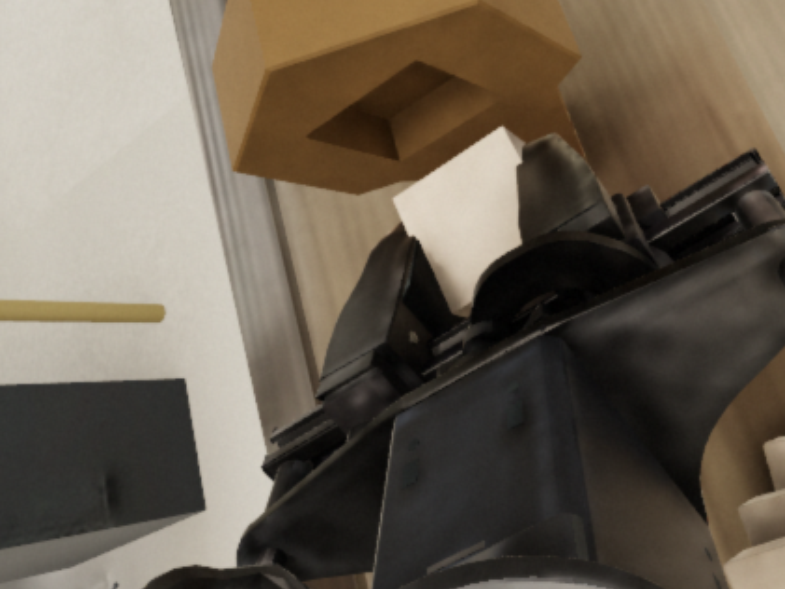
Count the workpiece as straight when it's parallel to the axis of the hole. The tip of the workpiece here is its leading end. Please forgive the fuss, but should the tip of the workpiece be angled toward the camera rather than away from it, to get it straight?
Yes
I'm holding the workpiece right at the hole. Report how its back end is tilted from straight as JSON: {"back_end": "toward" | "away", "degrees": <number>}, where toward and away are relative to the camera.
{"back_end": "toward", "degrees": 4}
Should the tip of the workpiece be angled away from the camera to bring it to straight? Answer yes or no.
no
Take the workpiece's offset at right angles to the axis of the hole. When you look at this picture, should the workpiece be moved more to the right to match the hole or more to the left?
left
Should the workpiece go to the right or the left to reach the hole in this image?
The left
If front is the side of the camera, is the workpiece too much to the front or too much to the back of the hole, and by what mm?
Too much to the back, 12 mm.
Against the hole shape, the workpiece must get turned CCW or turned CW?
CCW
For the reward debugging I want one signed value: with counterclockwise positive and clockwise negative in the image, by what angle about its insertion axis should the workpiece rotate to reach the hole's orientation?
11°
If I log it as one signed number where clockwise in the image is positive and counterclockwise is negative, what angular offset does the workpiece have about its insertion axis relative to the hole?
11°
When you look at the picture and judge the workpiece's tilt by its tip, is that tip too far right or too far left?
The tip is too far left.
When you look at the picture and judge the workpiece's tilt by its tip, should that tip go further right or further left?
The tip should go further right.
